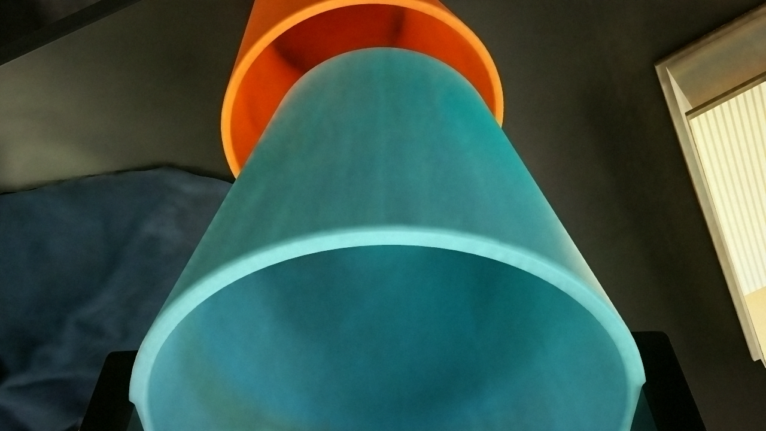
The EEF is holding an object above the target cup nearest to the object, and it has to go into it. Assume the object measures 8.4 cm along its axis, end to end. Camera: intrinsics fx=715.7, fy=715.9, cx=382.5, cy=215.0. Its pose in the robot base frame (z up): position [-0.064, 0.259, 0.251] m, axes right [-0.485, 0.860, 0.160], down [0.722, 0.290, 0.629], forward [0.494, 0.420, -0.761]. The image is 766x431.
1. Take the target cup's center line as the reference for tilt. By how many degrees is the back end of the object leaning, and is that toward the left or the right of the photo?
8°, toward the left.

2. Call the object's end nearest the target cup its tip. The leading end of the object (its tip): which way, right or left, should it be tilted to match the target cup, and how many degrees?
Left, 8°

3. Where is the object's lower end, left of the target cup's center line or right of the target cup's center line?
Right

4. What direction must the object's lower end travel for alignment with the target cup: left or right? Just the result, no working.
Left

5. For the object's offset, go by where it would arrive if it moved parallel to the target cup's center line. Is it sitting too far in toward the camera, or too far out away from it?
Too far in toward the camera

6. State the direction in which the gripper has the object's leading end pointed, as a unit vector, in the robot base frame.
[-0.03, 0.16, -0.99]

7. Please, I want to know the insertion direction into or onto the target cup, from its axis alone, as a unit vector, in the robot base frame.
[0.00, 0.00, -1.00]

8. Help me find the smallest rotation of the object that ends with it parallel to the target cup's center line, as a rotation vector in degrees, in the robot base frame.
[-9, -1, 0]

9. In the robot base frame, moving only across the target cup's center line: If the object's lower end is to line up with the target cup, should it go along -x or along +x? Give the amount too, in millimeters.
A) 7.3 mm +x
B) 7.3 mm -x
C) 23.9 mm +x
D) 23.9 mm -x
A

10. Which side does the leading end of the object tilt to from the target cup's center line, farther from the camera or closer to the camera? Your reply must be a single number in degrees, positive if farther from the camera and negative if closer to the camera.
5

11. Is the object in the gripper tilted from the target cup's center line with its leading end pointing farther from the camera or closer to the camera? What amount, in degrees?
5° farther

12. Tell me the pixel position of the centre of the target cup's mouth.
(366,131)

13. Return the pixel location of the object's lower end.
(382,149)

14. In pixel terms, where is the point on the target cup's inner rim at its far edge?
(393,228)

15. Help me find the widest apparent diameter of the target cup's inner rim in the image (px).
268

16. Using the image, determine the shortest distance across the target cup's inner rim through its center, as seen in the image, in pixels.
225

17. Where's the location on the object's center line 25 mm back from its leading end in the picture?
(383,208)

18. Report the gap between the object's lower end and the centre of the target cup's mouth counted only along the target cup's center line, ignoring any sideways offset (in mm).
20.6

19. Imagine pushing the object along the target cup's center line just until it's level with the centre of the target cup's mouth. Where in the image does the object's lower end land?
(370,107)

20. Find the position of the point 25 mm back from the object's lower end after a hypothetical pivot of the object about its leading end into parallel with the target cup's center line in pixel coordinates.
(400,212)

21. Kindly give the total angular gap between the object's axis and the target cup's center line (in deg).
9
